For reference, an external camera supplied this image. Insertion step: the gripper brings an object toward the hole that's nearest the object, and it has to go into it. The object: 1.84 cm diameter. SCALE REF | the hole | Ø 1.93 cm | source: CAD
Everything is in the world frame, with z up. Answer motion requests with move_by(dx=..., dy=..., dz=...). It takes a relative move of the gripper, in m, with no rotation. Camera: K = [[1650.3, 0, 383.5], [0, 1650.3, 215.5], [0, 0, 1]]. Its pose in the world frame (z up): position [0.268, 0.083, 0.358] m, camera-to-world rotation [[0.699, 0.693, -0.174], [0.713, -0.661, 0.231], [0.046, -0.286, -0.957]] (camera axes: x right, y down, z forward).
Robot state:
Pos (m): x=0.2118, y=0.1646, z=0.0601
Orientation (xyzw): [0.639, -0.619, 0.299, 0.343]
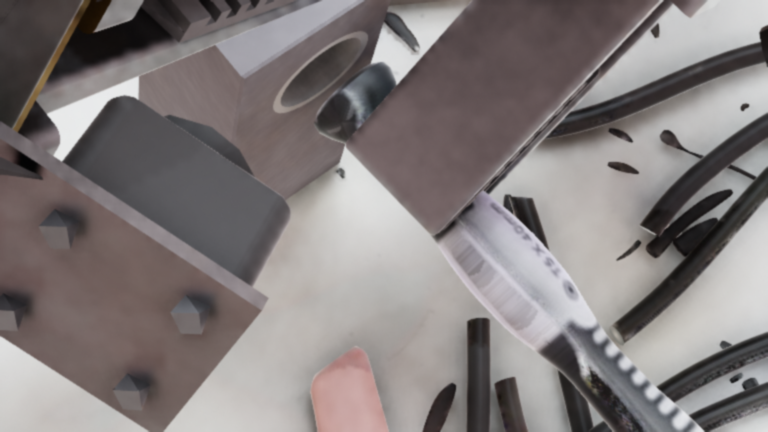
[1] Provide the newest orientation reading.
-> [0.639, -0.619, 0.299, 0.343]

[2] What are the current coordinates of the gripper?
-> x=0.2118, y=0.1646, z=0.0601
